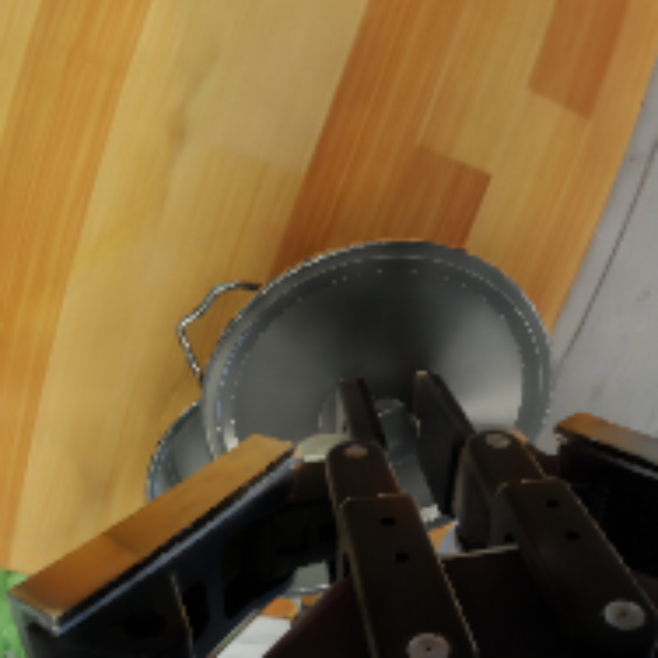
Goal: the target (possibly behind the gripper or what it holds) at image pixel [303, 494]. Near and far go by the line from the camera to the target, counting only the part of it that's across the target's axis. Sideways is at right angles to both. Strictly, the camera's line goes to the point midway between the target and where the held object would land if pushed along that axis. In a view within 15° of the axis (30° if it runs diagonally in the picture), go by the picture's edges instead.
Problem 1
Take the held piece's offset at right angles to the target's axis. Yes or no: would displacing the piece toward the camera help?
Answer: No
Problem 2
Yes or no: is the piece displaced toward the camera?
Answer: Yes
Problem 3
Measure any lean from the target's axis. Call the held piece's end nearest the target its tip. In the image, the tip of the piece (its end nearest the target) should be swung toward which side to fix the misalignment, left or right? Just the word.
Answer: left
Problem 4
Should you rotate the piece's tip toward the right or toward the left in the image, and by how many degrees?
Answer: Toward the left, 8°
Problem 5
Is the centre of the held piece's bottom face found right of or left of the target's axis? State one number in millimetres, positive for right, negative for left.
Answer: +30.9
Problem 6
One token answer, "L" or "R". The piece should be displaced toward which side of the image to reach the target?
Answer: L
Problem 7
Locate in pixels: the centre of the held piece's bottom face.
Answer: (382, 408)
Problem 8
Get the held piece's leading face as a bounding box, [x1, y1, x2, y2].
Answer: [202, 237, 549, 537]
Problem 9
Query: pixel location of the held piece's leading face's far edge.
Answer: (424, 526)
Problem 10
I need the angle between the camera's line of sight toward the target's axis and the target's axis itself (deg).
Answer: 40
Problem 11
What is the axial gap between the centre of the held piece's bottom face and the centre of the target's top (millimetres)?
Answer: 12.6
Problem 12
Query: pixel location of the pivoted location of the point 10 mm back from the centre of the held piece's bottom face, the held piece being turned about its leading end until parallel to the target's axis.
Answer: (393, 427)
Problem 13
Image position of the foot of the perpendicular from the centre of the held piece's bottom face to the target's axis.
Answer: (311, 520)
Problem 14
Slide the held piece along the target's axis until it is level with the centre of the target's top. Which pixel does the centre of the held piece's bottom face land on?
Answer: (369, 386)
